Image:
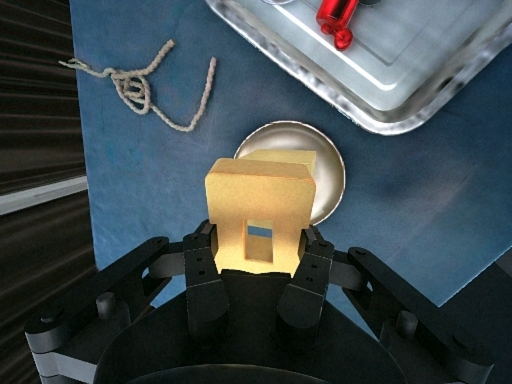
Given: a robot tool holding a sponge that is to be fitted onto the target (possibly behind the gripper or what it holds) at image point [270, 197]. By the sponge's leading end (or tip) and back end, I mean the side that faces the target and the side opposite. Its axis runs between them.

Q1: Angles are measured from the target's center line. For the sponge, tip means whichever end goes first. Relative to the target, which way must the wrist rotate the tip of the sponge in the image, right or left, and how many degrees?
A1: Right, 17 degrees
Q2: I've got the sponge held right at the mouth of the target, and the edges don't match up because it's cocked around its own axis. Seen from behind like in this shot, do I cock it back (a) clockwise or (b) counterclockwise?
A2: b
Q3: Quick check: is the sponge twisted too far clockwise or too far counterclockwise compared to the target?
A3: clockwise
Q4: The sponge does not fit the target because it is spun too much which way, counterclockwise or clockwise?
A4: clockwise
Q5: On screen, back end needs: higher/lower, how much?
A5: Higher, 7°
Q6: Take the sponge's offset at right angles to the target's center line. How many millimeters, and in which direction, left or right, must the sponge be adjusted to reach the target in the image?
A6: 2 mm, right
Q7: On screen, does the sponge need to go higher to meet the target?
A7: Yes
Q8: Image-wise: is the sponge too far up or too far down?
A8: Too far down
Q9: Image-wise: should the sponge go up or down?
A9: Up
